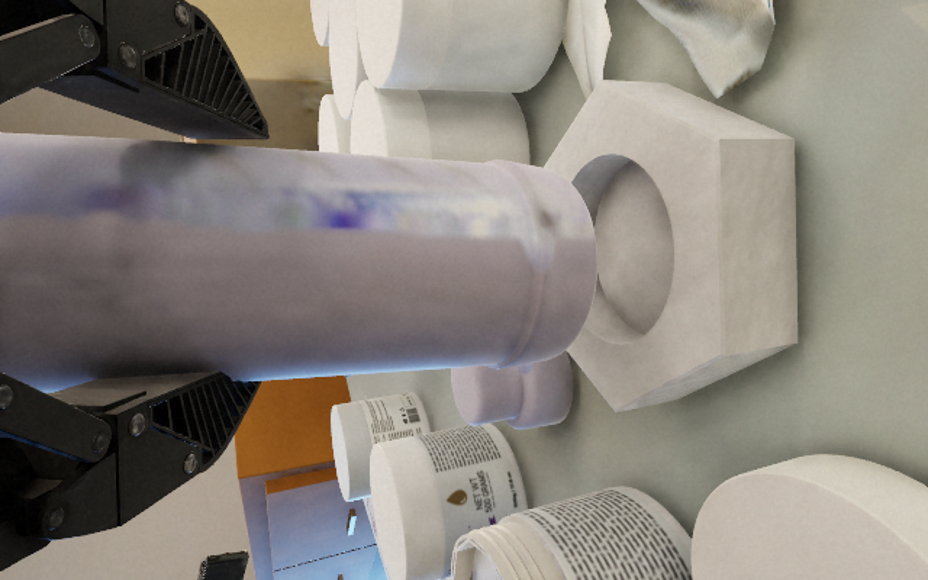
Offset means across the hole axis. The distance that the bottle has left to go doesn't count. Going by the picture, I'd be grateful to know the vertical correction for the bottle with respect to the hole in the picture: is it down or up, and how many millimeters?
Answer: Up, 3.5 mm
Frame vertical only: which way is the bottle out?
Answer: Toward the bottom
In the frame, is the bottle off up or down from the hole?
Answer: down
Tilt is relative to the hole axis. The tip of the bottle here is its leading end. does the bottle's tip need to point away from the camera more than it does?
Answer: no
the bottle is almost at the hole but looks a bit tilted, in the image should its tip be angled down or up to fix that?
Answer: its tip should be angled up.
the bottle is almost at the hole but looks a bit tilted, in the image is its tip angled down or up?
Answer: its tip is angled down.
